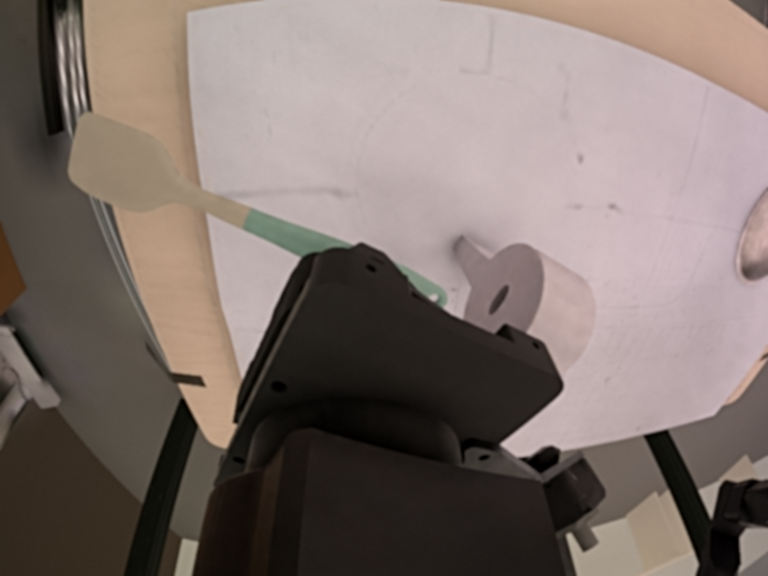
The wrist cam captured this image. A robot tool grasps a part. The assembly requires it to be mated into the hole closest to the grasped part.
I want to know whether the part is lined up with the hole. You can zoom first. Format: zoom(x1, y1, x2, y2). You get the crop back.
zoom(400, 230, 540, 370)
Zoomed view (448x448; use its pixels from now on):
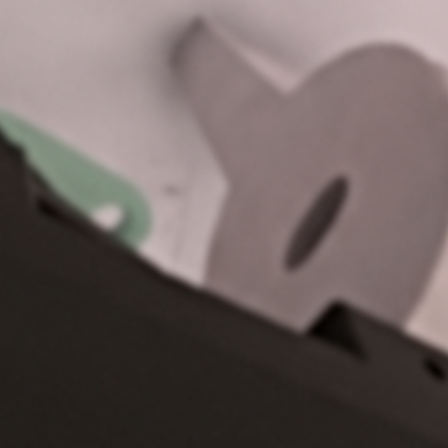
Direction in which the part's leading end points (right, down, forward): [0.88, 0.37, 0.29]
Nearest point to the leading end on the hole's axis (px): [178, 161]
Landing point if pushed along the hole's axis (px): [287, 294]
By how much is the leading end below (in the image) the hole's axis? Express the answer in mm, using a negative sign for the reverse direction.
+13.1
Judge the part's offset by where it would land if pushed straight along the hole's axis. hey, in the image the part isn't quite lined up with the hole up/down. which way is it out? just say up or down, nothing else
down
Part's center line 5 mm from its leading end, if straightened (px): [121, 225]
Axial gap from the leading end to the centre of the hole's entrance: 29.3 mm
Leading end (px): [147, 236]
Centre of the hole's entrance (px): [315, 223]
